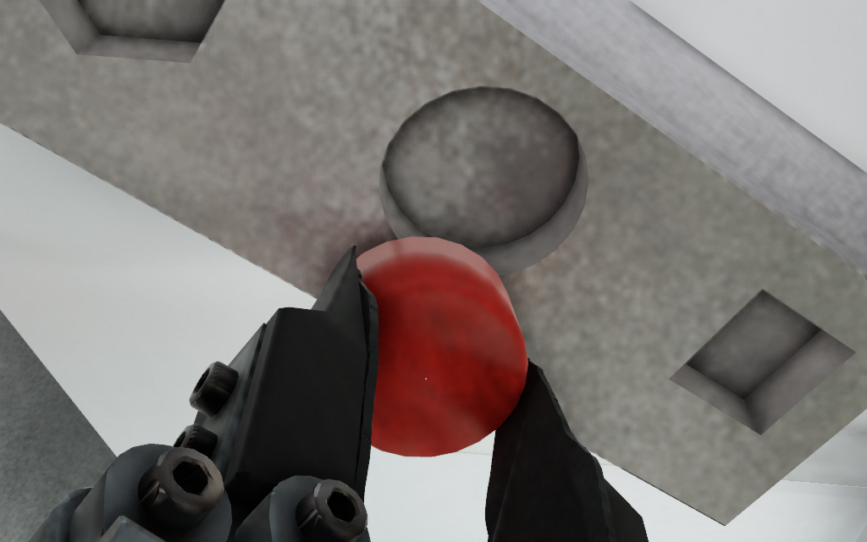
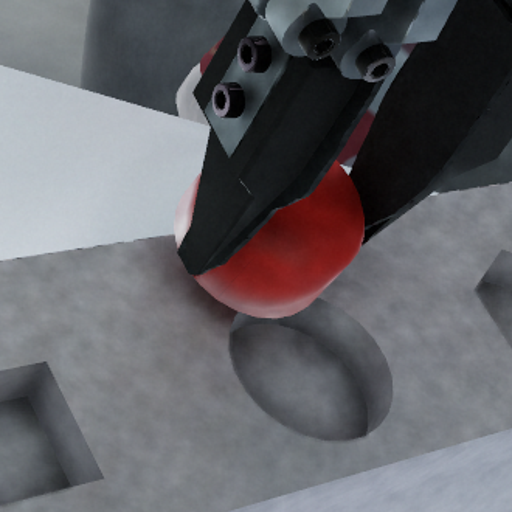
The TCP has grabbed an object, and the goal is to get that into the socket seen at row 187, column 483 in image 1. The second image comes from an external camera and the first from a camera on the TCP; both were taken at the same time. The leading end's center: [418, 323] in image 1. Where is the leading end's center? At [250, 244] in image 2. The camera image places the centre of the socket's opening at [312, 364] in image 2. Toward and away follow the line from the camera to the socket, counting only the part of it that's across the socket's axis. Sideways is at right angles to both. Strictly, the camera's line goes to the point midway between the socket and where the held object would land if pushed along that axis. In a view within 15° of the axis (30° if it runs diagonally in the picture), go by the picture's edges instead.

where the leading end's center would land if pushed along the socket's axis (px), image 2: [237, 265]
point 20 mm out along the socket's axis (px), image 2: [361, 299]
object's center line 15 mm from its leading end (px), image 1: [424, 370]
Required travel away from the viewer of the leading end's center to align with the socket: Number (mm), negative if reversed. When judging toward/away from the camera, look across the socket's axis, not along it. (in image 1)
-21
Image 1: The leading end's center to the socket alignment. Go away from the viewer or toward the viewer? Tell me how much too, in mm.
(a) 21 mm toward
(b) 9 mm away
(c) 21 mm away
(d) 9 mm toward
a
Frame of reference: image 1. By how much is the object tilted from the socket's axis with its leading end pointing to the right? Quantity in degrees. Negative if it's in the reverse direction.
-5
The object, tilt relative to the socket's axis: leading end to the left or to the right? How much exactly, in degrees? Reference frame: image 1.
left, 5 deg
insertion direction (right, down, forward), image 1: [0.00, -0.51, 0.86]
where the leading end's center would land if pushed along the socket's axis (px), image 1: [418, 303]
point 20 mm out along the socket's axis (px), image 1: [490, 248]
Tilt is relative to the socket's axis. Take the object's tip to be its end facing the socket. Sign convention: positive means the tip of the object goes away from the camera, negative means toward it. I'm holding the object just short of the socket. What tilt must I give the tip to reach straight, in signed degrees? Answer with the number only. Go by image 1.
-6
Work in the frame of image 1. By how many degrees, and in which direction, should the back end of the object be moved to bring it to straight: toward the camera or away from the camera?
6°, away from the camera
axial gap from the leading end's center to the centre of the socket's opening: 6 mm
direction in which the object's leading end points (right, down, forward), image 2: [-0.48, 0.51, 0.71]
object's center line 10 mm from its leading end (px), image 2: [275, 216]
